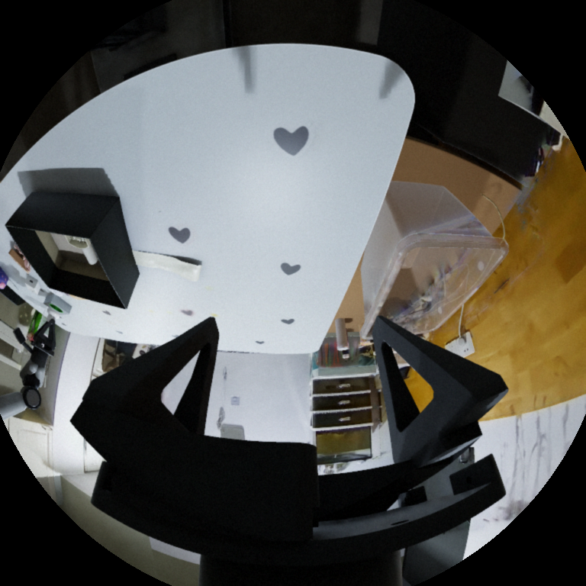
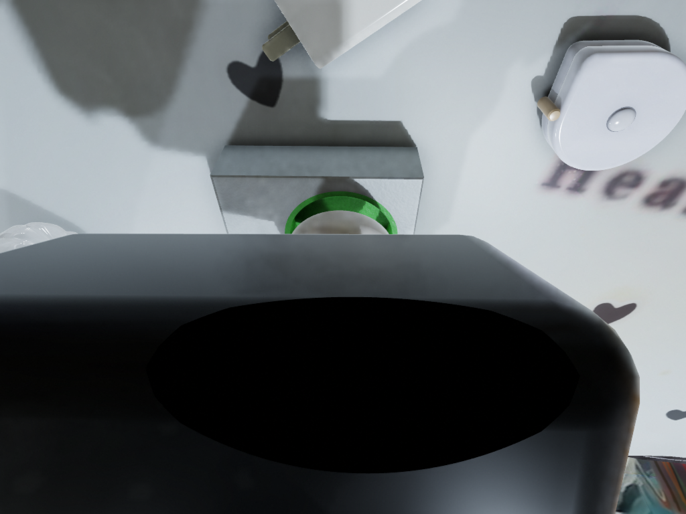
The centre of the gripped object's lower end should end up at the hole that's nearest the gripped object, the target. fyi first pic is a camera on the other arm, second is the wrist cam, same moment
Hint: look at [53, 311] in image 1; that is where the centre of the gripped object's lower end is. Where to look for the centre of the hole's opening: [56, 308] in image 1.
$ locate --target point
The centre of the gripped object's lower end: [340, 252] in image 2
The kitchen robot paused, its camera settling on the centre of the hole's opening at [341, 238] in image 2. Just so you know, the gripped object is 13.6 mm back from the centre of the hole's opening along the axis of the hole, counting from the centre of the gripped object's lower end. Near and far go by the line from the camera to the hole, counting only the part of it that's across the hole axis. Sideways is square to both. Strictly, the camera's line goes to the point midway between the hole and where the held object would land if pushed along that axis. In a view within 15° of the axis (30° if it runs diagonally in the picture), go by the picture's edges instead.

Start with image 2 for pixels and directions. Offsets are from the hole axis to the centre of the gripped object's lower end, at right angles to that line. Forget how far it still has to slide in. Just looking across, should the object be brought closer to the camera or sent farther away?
farther away
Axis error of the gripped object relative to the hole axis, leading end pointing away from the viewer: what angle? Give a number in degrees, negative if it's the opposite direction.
+1
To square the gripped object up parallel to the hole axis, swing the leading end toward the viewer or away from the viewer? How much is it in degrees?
Toward, 1 degree
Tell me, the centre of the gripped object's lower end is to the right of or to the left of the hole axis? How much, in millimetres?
Right, 0.2 mm
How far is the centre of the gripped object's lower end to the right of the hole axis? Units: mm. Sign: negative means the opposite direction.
+0.2
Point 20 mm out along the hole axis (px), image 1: [53, 314]
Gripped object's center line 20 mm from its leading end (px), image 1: [51, 317]
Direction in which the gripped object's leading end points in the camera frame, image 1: [-0.01, -0.84, 0.54]
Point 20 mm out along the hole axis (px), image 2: [339, 266]
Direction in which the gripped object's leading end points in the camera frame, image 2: [0.03, -0.69, 0.72]
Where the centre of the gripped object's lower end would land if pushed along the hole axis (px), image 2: [341, 233]
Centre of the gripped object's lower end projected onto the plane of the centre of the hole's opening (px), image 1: [55, 307]
